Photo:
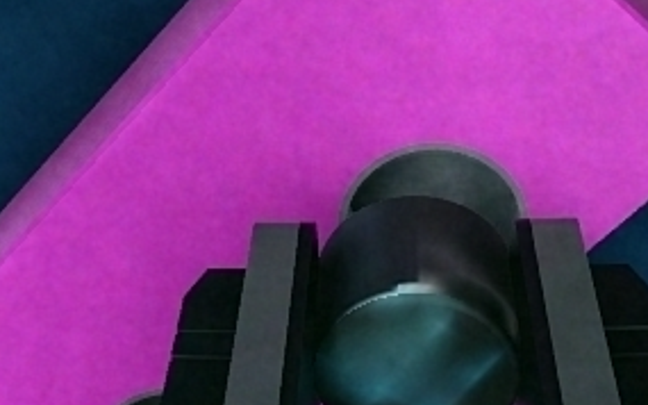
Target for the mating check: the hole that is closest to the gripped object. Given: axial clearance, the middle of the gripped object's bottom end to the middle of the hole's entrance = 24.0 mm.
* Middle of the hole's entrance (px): (432, 227)
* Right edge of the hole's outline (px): (521, 224)
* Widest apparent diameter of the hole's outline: 176 px
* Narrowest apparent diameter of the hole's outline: 150 px
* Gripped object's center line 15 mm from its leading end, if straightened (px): (416, 350)
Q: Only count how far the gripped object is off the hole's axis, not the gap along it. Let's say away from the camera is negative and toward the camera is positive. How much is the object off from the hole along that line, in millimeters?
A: +7.3 mm
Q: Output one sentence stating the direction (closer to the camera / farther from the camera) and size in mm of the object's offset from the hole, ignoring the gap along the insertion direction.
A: The object is 7.3 mm closer to the camera.
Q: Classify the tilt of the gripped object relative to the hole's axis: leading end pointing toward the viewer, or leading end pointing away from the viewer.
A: Toward
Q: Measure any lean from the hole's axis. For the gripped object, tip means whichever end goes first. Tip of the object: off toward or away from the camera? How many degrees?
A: Toward, 4°
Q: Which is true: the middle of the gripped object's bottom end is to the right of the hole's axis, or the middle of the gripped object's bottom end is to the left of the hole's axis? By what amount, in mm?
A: Left, 2.5 mm
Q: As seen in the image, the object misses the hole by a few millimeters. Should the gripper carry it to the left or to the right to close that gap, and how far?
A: To the right, 2.5 mm
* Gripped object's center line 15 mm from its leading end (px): (416, 359)
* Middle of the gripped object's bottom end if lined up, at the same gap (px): (437, 328)
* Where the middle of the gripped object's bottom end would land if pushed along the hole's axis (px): (411, 180)
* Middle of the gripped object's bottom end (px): (413, 276)
